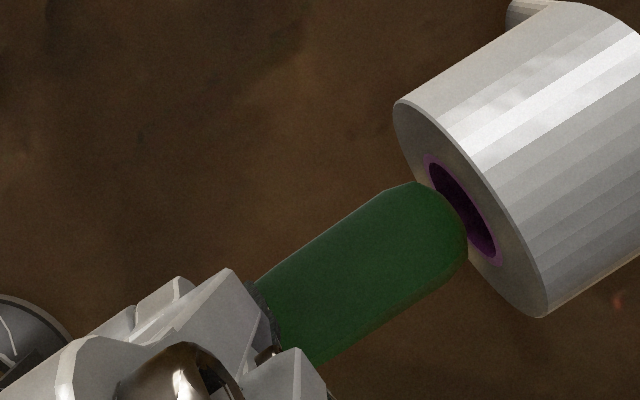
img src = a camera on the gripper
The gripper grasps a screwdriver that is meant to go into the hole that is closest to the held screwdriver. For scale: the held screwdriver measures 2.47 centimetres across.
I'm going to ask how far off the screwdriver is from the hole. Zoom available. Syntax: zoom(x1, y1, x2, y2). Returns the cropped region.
zoom(230, 50, 580, 400)
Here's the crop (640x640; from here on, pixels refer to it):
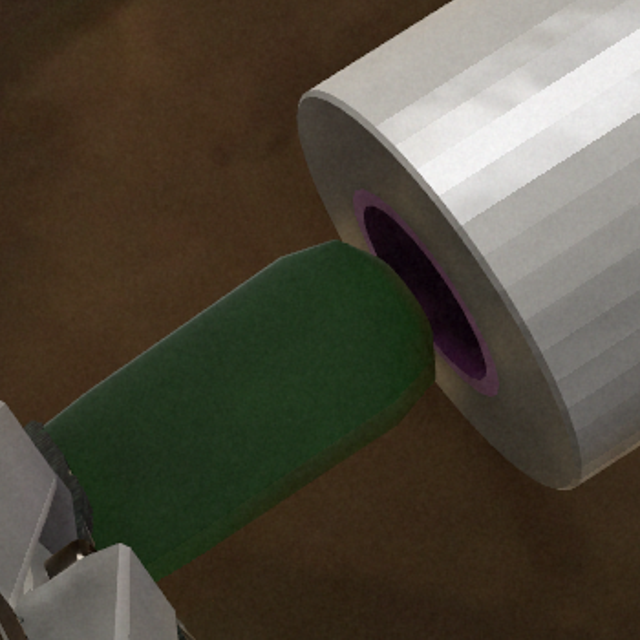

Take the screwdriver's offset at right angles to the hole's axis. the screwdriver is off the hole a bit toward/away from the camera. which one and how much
toward, 1.6 mm

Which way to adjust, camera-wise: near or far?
Far.

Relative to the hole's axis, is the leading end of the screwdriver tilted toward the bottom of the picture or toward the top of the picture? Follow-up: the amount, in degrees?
up, 0.6°

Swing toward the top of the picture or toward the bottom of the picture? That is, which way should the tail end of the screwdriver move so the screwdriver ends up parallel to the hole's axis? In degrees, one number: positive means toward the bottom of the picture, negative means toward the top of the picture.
-0.6

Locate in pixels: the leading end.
(404,298)

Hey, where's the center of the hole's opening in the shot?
(422,292)

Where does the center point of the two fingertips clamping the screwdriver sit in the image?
(50,517)

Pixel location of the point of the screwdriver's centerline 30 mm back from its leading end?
(200,431)

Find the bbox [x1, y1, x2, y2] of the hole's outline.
[363, 205, 486, 380]

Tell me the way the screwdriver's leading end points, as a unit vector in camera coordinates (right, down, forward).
[0.84, -0.54, 0.03]

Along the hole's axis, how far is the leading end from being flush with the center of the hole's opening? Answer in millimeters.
2.5 mm

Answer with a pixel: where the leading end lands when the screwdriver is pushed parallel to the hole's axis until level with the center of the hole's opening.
(422,287)
